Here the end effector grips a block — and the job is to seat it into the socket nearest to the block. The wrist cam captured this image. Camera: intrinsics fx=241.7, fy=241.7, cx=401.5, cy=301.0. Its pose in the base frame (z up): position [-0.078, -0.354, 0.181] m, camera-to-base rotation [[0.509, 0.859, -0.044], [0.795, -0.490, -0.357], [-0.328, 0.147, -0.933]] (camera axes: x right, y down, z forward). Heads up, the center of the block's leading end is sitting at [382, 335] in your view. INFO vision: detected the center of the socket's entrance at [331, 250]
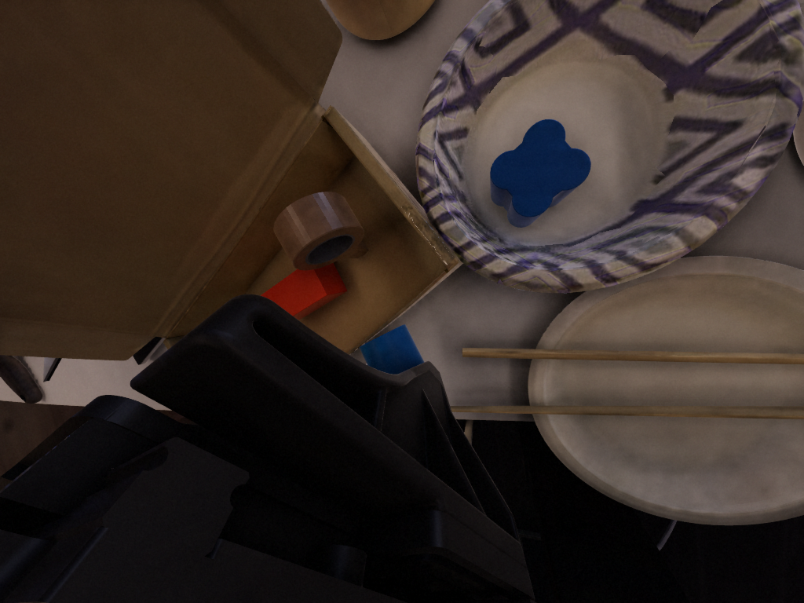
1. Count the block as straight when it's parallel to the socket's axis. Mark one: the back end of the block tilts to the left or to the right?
left

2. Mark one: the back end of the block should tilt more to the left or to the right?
right

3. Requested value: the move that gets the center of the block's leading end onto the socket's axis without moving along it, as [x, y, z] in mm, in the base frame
[0.0, -4.9, -7.1]

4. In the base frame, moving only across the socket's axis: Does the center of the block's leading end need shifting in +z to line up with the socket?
No

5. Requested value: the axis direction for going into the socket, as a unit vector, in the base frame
[-1.00, 0.00, 0.00]

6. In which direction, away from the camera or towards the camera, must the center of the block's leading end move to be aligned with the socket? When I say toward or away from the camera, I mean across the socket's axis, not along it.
Away

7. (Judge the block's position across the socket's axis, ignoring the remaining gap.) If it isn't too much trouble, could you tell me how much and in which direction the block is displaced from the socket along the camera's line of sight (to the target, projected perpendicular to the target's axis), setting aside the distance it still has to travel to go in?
8.6 mm toward the camera

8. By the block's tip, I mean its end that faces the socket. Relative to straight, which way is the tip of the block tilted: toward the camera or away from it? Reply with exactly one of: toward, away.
away

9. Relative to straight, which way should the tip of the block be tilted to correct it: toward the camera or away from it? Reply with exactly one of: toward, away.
toward

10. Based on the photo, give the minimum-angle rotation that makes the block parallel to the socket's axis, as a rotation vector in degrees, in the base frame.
[0, 5, 2]

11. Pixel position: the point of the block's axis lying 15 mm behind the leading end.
[394, 359]

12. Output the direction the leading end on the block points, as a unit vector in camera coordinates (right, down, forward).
[-0.45, -0.89, 0.10]

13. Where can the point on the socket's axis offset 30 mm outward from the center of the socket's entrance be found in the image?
[355, 291]

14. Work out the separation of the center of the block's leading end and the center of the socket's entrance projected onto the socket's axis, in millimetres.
61.5 mm

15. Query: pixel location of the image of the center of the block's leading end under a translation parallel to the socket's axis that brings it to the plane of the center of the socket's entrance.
[329, 244]

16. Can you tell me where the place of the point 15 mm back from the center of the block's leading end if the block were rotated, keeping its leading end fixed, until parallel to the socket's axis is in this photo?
[395, 357]

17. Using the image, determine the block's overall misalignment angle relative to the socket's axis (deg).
5 degrees
